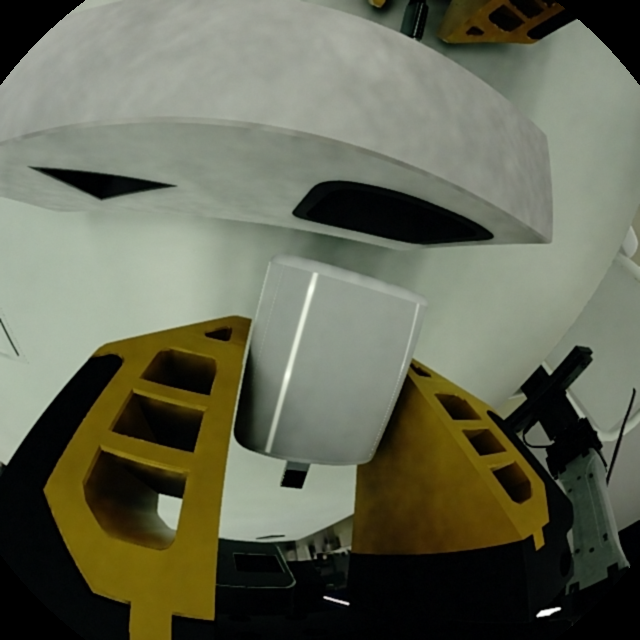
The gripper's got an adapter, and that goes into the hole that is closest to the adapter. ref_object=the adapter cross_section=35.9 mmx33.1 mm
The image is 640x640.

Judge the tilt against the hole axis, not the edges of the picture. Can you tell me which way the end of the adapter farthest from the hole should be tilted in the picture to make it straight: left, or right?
Right

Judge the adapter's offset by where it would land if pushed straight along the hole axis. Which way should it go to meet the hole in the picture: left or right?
Right

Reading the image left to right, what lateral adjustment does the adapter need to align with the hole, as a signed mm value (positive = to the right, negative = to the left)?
+9.0 mm

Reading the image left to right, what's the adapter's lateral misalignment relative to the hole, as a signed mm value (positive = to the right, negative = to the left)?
-9.0 mm

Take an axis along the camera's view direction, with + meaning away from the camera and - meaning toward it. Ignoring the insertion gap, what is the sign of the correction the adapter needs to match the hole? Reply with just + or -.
+
